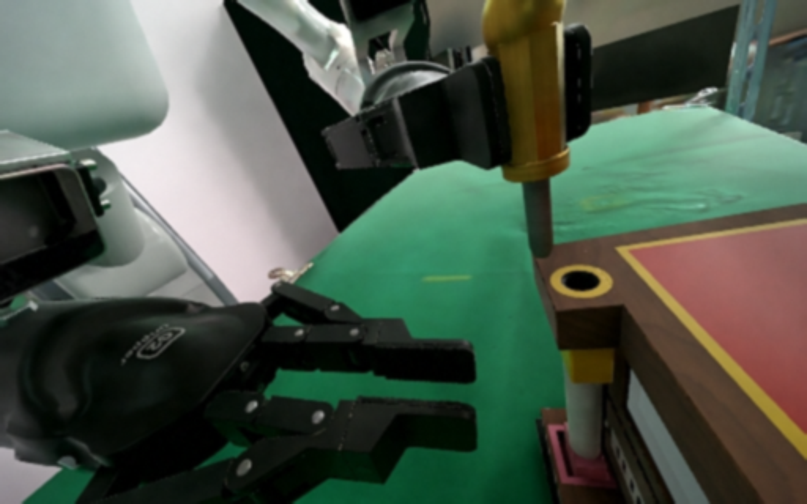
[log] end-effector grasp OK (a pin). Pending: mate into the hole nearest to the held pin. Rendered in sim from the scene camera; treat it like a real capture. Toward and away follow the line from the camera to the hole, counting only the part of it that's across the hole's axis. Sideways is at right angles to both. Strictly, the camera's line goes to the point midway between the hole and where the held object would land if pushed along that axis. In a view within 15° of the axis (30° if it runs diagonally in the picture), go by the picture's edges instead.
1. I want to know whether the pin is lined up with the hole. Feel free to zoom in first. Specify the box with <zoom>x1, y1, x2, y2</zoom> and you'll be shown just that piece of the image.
<zoom>470, 160, 660, 350</zoom>
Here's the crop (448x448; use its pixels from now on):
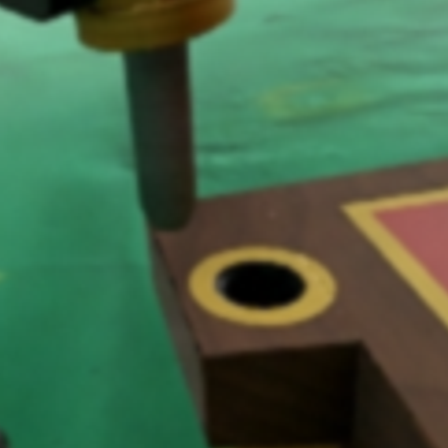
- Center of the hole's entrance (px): (258, 283)
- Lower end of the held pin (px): (169, 223)
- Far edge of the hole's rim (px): (255, 262)
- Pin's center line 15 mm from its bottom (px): (159, 106)
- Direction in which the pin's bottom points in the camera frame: [0.32, 0.82, 0.47]
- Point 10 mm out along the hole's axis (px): (256, 204)
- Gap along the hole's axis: 4.6 mm
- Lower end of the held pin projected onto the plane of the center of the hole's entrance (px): (172, 255)
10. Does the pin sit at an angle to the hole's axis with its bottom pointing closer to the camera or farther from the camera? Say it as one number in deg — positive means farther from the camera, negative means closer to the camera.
2
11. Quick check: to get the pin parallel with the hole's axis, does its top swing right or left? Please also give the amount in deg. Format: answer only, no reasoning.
1 deg left
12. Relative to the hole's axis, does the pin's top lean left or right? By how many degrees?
1 deg right
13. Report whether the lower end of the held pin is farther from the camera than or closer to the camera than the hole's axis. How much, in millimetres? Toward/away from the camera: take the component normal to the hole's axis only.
5.5 mm farther
